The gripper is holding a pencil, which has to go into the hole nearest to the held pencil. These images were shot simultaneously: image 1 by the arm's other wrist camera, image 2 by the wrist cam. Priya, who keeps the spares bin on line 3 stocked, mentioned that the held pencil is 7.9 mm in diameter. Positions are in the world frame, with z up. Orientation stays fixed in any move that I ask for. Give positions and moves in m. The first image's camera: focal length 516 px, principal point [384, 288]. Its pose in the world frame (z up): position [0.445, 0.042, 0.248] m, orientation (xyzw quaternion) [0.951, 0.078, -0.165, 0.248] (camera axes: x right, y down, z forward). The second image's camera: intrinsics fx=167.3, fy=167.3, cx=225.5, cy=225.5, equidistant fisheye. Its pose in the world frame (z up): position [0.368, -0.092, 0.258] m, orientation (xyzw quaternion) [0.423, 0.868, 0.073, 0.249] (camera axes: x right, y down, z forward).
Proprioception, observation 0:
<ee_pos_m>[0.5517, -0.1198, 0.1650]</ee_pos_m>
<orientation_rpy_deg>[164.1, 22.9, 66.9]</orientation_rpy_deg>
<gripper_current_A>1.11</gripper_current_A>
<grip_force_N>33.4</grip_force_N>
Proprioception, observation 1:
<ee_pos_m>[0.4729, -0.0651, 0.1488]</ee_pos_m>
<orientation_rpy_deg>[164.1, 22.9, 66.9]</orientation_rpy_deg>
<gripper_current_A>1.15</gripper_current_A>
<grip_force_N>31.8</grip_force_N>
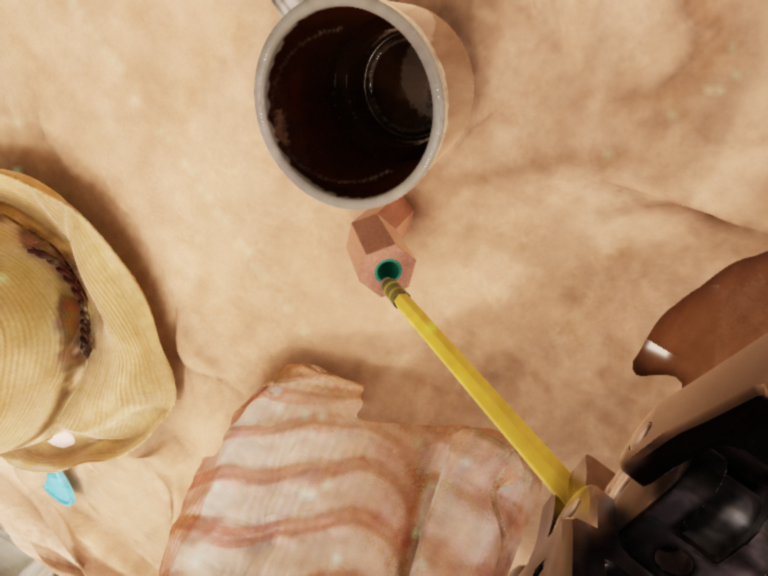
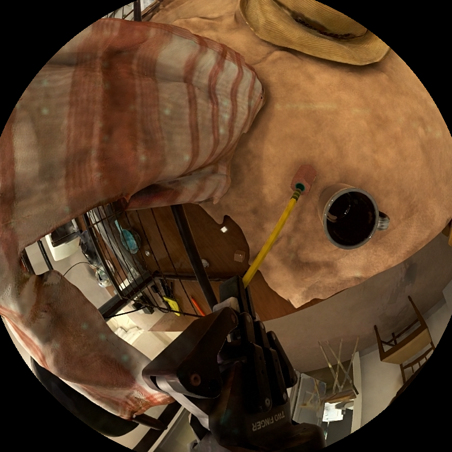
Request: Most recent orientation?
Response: [164.1, 22.9, 66.9]
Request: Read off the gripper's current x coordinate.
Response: 0.4729
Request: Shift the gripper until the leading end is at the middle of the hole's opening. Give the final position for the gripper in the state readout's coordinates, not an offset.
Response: [0.4701, -0.0650, 0.1388]
